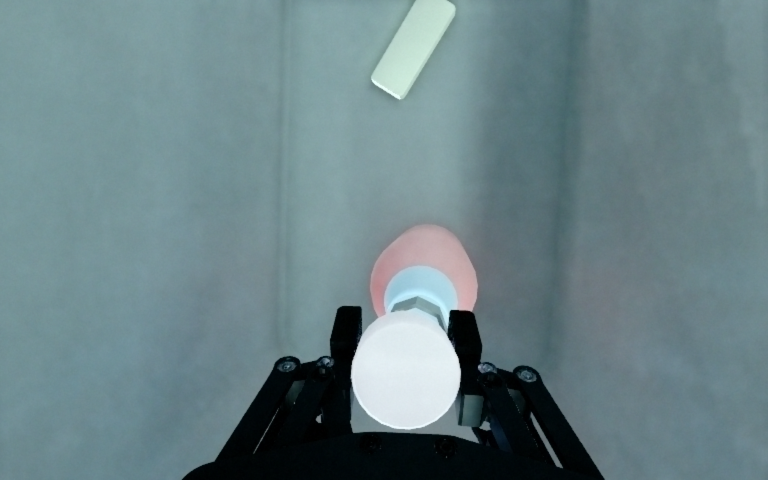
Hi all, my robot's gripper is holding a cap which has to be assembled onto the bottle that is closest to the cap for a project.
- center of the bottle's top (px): [414, 337]
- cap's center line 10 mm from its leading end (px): [405, 368]
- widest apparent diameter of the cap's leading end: 98 px
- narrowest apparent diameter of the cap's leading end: 96 px
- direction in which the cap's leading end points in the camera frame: [0.03, 0.01, 1.00]
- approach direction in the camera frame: [0.12, -0.08, 0.99]
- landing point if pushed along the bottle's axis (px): [409, 335]
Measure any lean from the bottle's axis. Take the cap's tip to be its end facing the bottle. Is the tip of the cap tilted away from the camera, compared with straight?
Yes
